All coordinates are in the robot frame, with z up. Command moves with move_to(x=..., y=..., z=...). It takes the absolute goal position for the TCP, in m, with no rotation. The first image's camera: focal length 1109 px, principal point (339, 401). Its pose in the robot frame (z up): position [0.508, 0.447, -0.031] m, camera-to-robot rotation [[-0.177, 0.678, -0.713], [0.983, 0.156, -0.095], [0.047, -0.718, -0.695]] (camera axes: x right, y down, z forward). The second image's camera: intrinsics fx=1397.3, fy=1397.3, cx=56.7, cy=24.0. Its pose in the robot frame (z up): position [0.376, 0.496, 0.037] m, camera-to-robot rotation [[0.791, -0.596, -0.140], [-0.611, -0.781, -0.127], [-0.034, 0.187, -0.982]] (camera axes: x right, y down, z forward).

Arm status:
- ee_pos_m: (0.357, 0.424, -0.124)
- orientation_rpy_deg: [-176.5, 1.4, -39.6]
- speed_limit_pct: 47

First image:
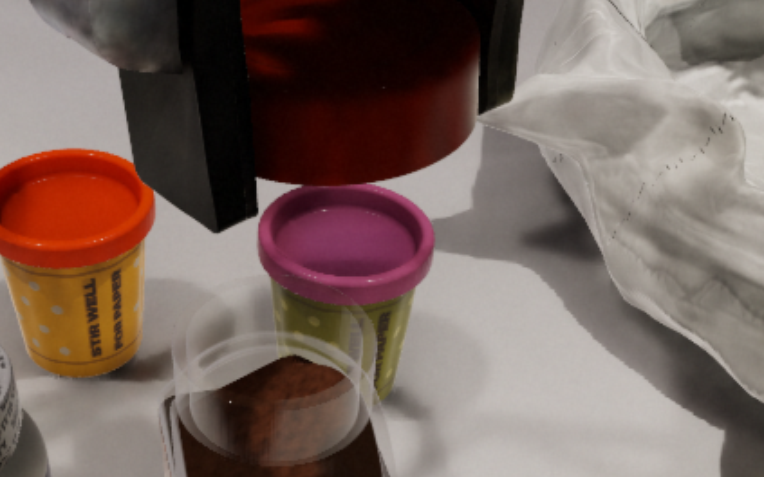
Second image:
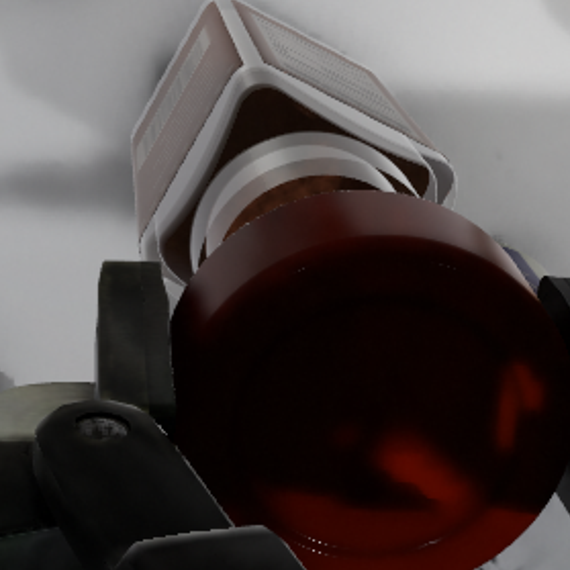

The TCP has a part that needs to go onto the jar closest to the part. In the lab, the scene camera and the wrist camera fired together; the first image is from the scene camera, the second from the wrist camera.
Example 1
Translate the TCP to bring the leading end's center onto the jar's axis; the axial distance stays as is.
move_to(x=0.355, y=0.415, z=-0.124)
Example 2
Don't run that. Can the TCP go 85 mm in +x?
move_to(x=0.442, y=0.424, z=-0.124)
